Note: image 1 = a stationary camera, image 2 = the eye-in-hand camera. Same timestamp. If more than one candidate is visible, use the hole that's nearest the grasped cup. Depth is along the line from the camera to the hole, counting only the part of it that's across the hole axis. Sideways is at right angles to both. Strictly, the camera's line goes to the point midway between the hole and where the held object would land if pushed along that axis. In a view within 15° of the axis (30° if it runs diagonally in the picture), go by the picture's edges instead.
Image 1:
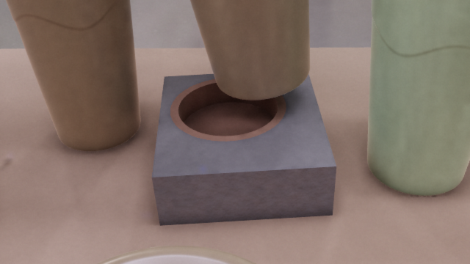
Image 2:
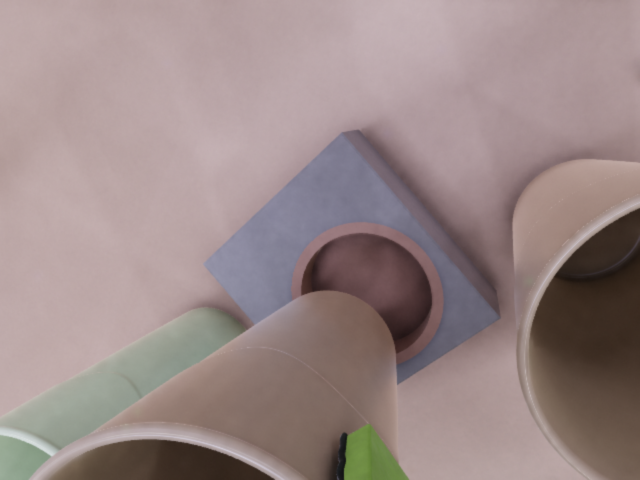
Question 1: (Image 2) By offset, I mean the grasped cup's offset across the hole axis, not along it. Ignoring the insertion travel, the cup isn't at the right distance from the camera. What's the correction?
Bring it closer to the camera.
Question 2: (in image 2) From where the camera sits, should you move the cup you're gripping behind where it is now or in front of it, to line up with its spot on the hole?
In front
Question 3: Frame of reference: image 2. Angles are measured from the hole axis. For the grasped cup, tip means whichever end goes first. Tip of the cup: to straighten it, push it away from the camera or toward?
Toward
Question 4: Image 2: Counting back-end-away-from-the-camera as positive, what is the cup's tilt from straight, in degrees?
-7 degrees
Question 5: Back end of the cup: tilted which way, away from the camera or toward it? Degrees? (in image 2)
Toward the camera, 7°
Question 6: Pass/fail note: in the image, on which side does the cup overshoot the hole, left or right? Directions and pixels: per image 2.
Left
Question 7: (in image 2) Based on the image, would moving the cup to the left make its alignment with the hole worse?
Yes
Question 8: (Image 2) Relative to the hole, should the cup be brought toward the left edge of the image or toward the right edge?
It should be brought toward the right edge.
